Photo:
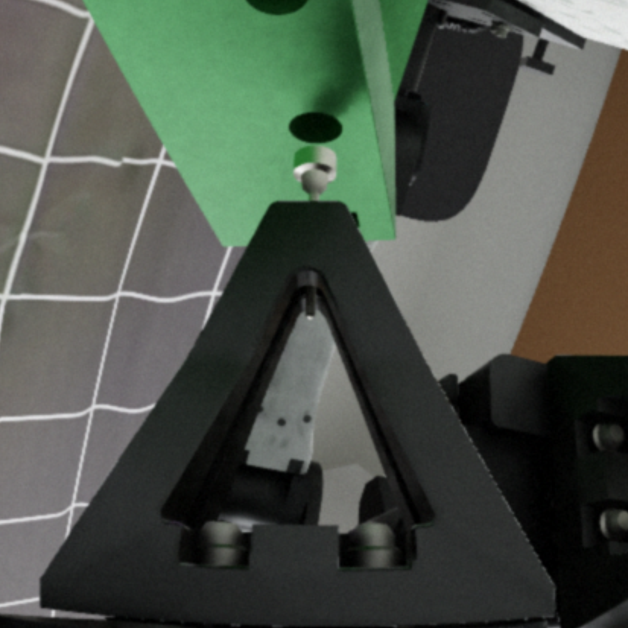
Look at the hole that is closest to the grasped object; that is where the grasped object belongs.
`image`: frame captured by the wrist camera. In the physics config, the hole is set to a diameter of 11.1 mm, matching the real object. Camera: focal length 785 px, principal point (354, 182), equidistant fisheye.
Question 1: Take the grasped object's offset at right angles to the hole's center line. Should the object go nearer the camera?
No
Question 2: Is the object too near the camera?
Yes
